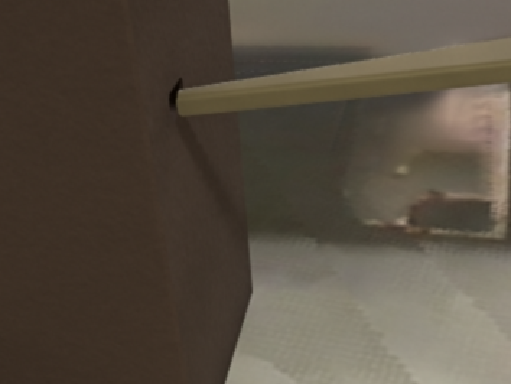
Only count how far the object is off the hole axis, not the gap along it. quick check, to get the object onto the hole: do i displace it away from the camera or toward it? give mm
away from the camera, 2.8 mm
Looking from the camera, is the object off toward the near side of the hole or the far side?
Near side
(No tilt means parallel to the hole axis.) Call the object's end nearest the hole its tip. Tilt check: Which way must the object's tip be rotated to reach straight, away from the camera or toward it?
The tip must be rotated 8° away from the camera.
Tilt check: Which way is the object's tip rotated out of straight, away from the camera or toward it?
The tip is rotated 8° toward the camera.
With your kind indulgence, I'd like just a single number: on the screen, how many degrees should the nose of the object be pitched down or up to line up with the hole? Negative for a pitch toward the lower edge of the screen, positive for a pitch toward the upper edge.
+8°
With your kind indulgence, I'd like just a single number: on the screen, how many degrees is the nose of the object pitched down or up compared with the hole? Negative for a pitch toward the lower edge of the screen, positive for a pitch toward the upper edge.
-8°
